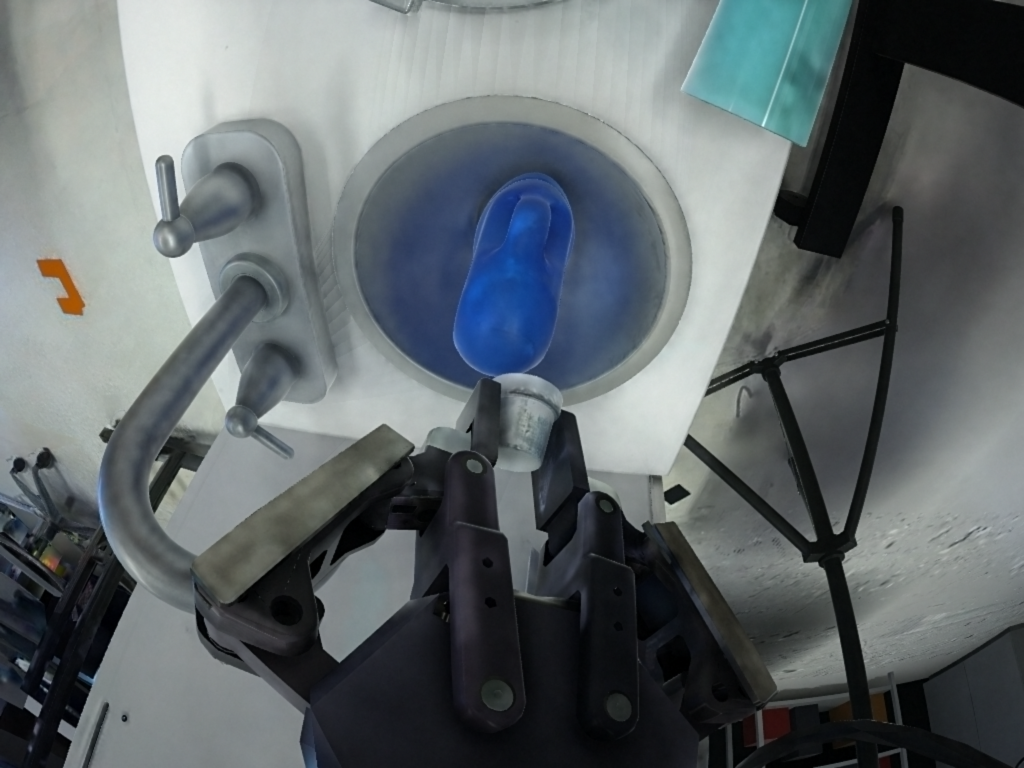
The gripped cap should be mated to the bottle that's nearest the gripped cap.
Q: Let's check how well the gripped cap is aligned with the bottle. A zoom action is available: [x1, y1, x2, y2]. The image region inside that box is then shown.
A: [420, 290, 620, 490]
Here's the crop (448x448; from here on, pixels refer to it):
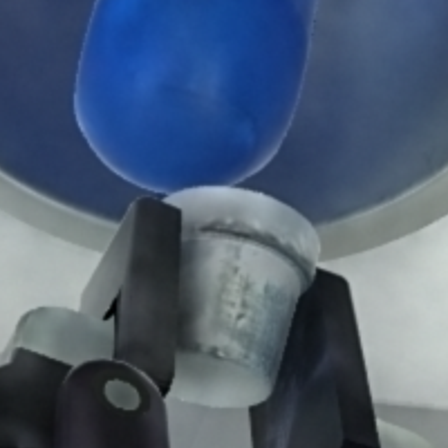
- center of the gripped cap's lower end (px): [235, 233]
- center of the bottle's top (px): [180, 131]
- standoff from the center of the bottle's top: 22.1 mm
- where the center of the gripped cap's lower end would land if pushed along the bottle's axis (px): [247, 141]

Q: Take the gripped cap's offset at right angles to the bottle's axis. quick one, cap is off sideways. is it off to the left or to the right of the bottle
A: to the right

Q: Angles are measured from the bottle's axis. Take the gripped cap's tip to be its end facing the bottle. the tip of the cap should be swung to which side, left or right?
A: left

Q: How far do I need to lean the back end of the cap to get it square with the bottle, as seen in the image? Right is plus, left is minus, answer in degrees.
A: 3°

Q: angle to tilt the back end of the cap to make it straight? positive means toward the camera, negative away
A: +16°

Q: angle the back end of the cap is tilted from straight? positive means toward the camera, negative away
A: -16°
